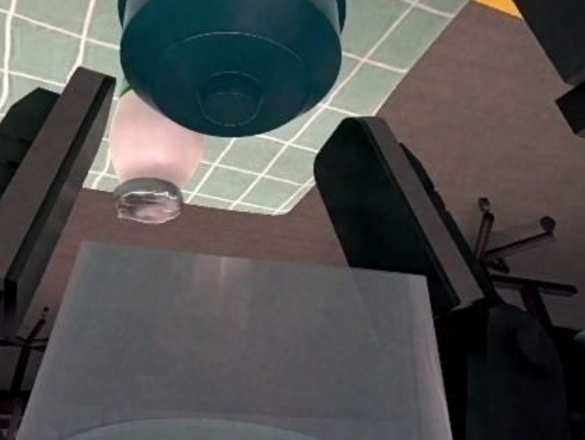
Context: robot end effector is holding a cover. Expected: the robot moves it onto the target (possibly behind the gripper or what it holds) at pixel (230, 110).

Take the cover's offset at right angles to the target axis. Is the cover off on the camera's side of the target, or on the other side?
the other side
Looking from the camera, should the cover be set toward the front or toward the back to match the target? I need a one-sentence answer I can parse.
It should be set toward the front.
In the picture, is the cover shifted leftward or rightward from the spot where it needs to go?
It's shifted rightward.
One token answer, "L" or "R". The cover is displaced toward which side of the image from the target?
R
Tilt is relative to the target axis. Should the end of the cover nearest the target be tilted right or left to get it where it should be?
left
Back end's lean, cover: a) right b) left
b
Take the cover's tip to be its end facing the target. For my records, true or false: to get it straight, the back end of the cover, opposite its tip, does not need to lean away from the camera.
True
